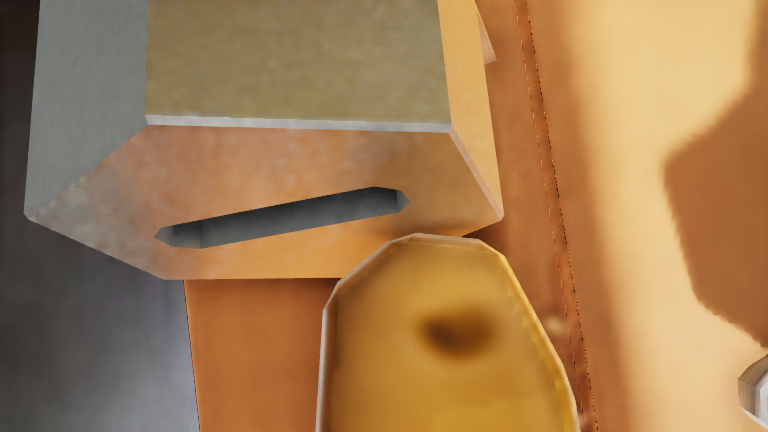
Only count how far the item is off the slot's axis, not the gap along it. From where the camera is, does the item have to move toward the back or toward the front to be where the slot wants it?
front
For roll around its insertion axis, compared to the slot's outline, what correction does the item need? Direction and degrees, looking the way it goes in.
Counterclockwise 13°
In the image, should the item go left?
Yes
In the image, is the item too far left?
No
